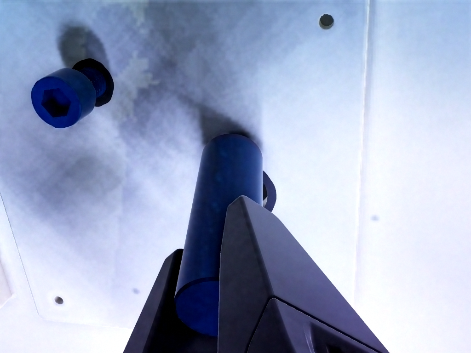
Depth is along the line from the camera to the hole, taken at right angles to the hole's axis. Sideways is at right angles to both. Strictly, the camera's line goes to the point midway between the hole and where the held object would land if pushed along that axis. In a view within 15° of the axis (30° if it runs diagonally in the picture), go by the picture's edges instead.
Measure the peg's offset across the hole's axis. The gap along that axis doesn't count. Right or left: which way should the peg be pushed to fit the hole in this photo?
It should be pushed to the right.

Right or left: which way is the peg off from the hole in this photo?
It's off to the left.

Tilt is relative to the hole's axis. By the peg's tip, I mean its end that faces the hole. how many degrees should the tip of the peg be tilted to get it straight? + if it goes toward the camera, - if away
-4.8°

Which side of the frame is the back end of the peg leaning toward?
Right

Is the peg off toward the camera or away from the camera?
toward the camera

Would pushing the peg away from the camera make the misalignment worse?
No

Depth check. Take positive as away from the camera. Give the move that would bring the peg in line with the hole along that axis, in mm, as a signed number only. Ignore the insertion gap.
+11
